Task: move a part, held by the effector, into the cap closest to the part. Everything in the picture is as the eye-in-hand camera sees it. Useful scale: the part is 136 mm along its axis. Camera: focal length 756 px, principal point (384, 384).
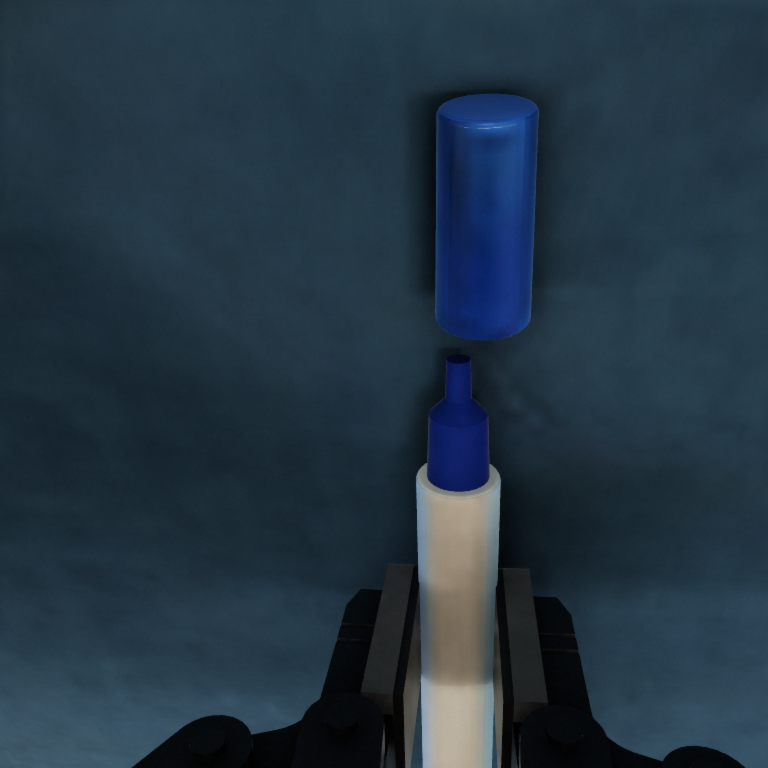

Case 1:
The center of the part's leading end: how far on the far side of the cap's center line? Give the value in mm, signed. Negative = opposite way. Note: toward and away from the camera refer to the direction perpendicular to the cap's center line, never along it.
4.4

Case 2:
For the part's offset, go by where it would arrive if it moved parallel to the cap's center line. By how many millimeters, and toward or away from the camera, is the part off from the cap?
4.4 mm away from the camera.

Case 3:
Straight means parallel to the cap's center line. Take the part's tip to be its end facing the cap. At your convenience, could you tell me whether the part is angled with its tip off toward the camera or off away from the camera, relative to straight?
Away

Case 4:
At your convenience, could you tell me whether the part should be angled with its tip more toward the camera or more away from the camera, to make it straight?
Toward
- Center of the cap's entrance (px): (482, 315)
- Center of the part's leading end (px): (458, 358)
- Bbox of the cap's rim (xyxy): [439, 294, 527, 339]
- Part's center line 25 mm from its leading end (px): (458, 489)
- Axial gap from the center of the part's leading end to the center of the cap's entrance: 10.8 mm
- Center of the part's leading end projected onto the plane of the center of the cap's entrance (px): (458, 301)
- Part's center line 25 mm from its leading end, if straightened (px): (458, 472)
